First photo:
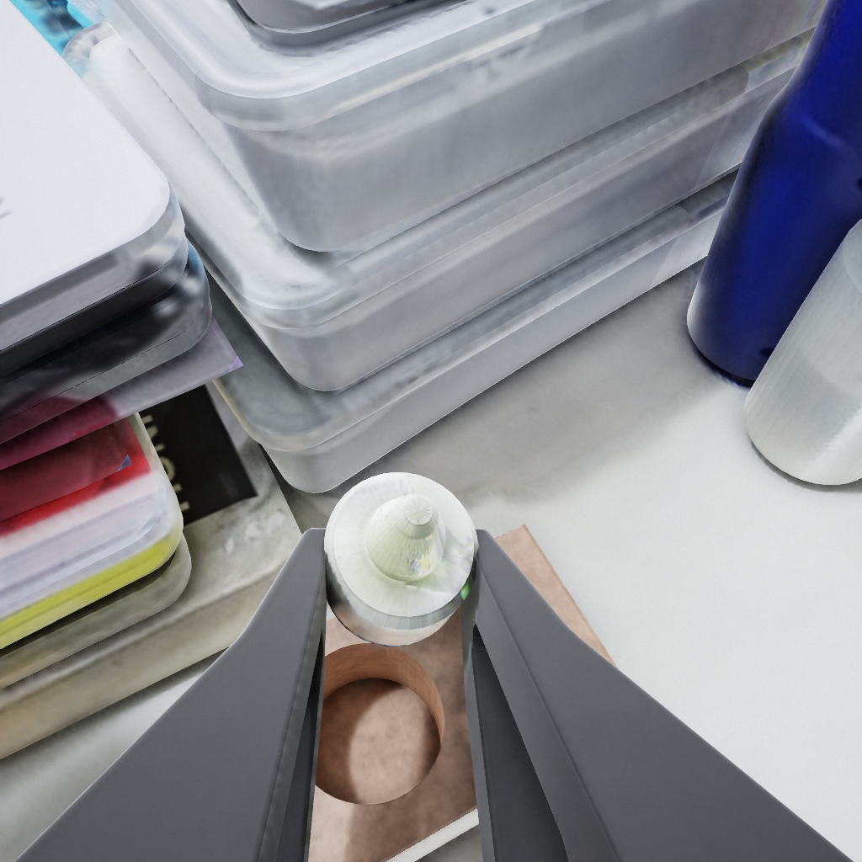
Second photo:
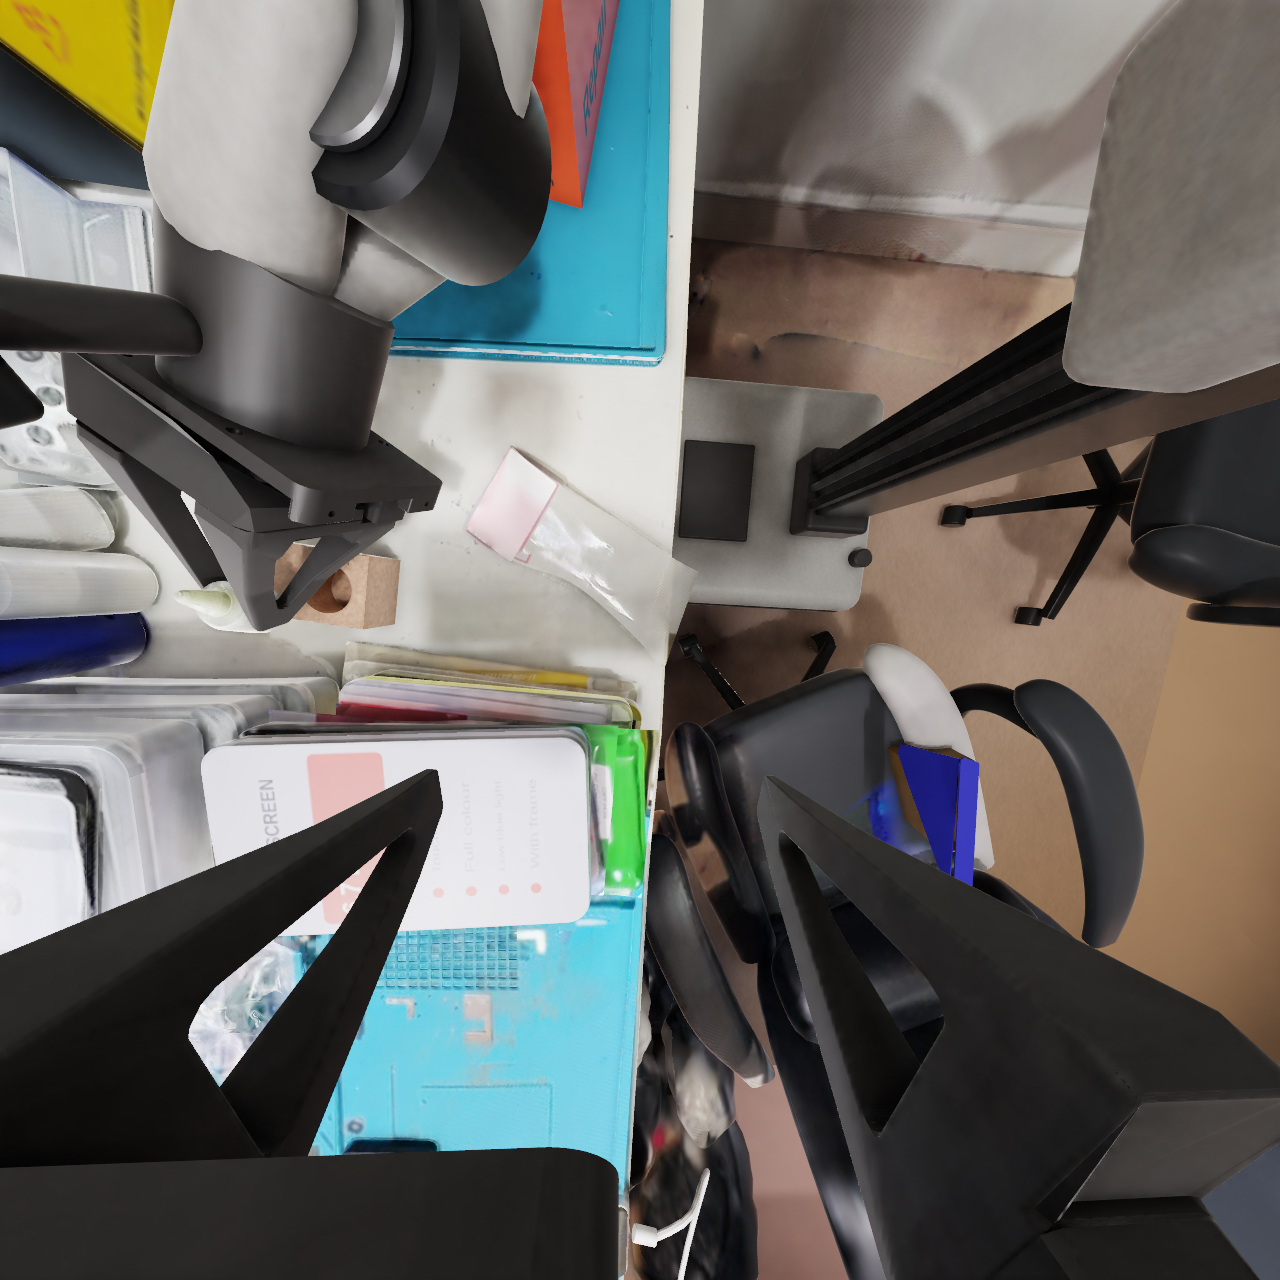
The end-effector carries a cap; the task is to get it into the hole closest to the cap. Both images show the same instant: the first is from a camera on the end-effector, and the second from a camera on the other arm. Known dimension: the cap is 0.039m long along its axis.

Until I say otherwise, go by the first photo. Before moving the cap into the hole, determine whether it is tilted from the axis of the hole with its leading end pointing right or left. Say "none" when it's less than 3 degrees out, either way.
left
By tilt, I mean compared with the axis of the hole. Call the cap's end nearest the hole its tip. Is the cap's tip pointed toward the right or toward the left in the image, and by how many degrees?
Toward the left, 4°
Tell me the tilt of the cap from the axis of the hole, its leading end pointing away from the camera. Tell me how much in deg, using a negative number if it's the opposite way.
10
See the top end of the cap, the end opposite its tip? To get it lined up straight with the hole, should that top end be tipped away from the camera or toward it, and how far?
Away from the camera, 10 degrees.
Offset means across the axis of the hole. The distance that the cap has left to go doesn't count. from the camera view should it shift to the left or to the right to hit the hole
to the left
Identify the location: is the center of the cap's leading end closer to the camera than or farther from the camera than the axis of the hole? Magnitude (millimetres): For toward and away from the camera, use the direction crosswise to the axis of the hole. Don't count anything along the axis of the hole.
farther, 16.3 mm
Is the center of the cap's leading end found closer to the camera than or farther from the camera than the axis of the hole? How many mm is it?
farther, 16.3 mm
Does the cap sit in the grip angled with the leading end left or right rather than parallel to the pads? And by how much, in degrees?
left, 1 degree
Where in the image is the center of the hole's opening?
(366, 720)
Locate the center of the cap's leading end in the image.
(390, 577)
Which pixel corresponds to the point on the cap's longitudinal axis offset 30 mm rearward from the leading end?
(406, 526)
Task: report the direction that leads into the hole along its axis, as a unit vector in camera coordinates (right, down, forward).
[-0.02, 0.53, 0.85]
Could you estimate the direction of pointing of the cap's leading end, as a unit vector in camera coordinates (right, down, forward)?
[-0.11, 0.38, 0.92]
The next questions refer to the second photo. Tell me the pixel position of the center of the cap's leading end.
(263, 610)
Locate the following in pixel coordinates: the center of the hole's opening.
(326, 588)
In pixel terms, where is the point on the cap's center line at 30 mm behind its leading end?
(201, 601)
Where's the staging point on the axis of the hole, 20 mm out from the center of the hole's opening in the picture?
(297, 588)
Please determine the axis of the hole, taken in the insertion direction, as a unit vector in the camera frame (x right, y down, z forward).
[-0.05, -0.13, 0.99]
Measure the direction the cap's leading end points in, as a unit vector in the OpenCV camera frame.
[-0.07, 0.06, 1.00]
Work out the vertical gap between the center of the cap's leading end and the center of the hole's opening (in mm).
24.9 mm
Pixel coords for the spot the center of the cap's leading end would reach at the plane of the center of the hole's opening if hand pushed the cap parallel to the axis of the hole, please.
(302, 607)
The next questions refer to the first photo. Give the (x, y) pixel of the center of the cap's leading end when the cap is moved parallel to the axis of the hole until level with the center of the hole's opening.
(393, 626)
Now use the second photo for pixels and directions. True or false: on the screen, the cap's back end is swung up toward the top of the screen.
True
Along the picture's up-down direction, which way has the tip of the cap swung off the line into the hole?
Downward
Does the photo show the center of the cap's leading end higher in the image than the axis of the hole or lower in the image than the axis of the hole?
lower
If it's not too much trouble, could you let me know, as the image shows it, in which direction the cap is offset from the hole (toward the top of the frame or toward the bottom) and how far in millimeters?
Toward the bottom of the frame, 10.5 mm
